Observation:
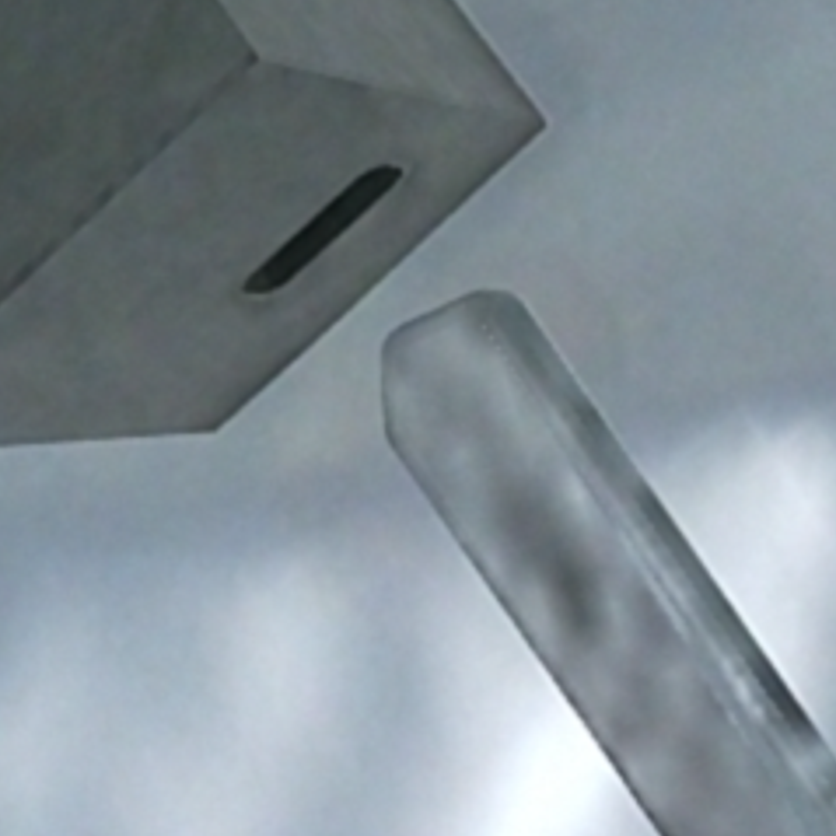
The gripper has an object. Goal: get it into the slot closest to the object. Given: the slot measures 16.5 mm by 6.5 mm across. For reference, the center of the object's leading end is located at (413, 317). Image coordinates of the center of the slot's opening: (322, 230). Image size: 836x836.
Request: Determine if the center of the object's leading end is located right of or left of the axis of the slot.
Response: right
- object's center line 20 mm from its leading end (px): (552, 516)
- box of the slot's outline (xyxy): [242, 165, 402, 293]
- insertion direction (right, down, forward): [-0.59, -0.76, 0.25]
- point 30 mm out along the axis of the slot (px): (526, 520)
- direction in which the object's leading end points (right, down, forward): [-0.59, -0.78, 0.23]
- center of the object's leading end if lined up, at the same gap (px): (397, 336)
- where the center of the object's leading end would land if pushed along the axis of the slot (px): (337, 210)
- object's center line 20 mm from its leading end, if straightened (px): (552, 515)
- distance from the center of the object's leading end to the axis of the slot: 2.6 mm
